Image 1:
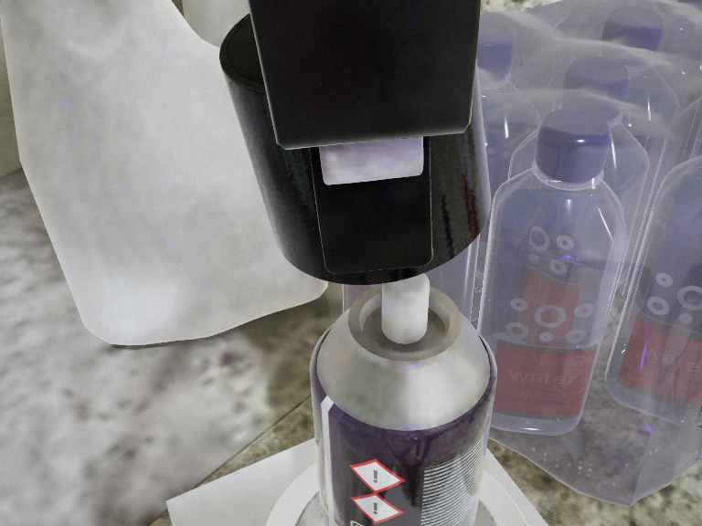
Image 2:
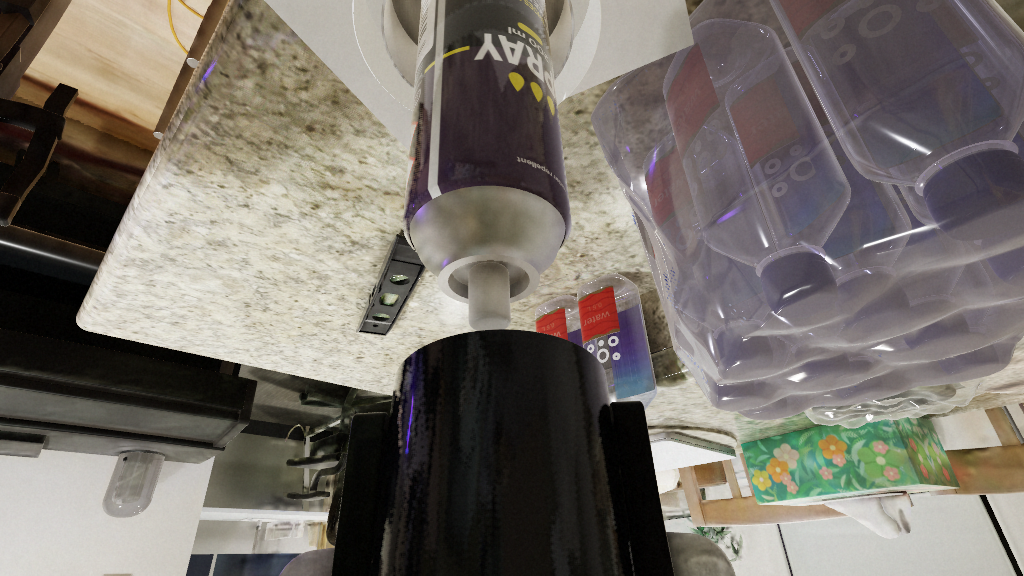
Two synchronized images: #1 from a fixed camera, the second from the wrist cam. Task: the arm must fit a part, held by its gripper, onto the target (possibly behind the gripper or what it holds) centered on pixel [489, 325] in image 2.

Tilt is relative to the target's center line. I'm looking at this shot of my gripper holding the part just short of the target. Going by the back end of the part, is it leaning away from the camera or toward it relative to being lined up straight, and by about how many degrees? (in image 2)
Toward the camera, 9.6°

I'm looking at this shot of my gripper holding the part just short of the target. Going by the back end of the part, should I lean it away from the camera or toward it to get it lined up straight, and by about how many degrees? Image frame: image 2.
Away from the camera, 9.6°

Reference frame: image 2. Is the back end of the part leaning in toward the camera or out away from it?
toward

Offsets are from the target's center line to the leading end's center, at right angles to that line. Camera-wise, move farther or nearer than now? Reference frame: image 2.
Farther

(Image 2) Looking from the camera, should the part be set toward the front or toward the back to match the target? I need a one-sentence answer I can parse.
It should be set toward the back.

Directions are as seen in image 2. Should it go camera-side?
No.

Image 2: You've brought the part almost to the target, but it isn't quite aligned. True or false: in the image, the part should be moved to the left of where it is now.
True

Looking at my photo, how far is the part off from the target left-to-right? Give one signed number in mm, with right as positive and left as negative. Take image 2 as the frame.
+3 mm

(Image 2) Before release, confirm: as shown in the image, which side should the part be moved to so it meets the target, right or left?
Left
